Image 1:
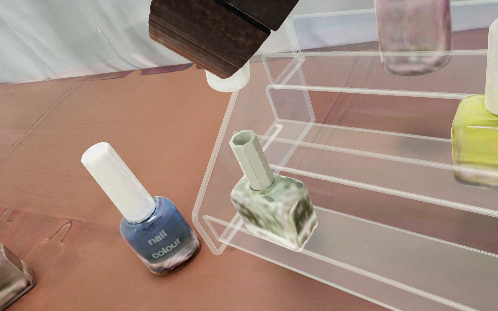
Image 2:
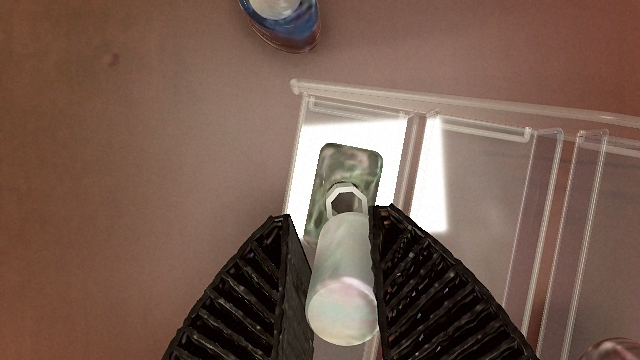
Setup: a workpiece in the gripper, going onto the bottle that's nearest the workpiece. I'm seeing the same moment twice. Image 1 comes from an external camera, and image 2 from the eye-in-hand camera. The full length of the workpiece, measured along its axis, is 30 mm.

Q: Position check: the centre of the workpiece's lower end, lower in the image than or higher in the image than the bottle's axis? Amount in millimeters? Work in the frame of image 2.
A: 6 mm lower
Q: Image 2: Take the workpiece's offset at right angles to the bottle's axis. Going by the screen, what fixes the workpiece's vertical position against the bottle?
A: Bring it higher
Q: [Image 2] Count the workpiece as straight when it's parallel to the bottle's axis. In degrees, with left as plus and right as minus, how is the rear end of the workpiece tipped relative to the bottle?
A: +6°
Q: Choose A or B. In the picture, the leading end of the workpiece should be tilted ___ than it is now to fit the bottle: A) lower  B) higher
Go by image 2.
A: A
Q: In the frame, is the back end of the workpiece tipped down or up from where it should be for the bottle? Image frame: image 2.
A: down
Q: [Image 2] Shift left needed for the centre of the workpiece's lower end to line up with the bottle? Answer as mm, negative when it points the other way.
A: 0
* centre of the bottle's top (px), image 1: [242, 138]
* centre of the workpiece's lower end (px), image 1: [228, 76]
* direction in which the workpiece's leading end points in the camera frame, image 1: [0.04, 0.59, 0.80]
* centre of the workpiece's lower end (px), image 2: [352, 242]
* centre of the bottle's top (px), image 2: [346, 207]
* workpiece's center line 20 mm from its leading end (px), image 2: [347, 288]
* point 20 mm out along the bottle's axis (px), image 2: [349, 213]
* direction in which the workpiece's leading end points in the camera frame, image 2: [0.10, -0.39, 0.91]
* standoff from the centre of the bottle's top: 31 mm
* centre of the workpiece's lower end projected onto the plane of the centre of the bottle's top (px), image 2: [348, 228]
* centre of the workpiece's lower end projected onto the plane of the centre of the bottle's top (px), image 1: [254, 138]
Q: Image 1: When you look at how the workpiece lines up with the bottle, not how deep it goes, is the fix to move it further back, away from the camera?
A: Yes
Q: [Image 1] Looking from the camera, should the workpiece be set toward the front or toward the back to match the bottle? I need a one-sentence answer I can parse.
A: It should be set toward the back.
